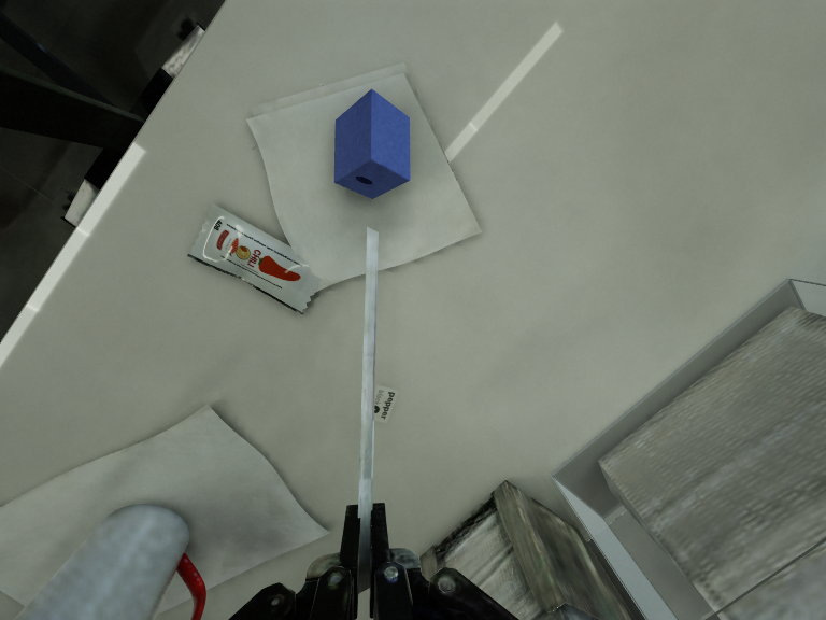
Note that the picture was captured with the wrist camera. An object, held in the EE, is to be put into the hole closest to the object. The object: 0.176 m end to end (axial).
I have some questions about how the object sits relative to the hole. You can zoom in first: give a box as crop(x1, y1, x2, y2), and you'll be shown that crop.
crop(320, 170, 450, 300)
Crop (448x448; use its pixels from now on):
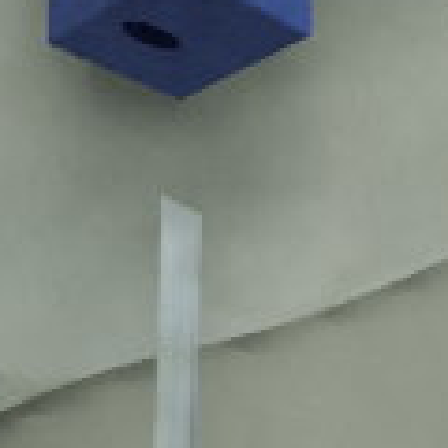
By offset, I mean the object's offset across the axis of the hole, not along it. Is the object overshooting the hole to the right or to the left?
right
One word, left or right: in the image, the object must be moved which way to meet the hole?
left
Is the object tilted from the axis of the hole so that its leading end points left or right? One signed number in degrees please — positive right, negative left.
1
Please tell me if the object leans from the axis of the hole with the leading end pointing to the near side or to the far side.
Far side
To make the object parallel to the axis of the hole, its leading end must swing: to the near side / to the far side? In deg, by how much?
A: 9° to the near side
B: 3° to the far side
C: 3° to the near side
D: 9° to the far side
A
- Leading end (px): (181, 205)
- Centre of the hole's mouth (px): (152, 35)
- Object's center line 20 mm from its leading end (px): (178, 313)
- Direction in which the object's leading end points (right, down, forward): [-0.01, -0.96, 0.27]
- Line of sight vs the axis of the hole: 61°
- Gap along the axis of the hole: 30.4 mm
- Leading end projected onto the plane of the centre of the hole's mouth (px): (182, 36)
